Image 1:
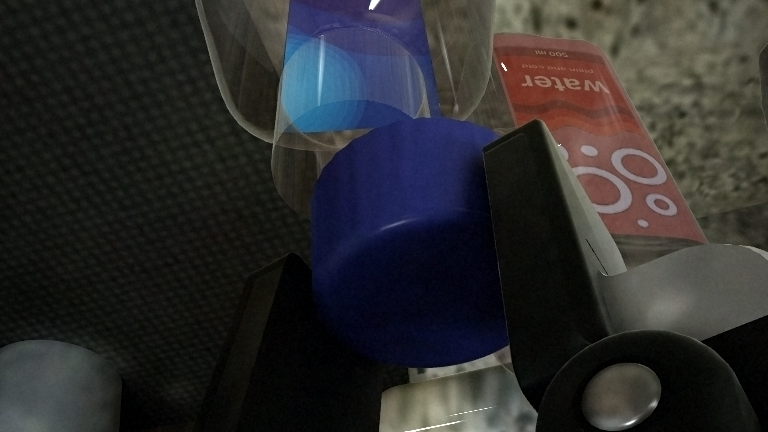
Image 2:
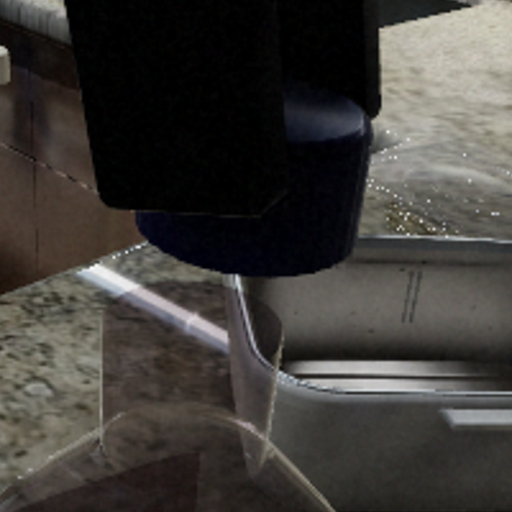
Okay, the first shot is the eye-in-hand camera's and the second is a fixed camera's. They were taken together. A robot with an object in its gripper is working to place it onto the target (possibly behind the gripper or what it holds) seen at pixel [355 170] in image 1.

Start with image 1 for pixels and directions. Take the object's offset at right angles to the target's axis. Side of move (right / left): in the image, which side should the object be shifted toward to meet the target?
Left
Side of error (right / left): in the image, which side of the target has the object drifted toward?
Right
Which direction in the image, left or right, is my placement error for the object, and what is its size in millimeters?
Right, 9.3 mm
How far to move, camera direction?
2.4 mm away from the camera.
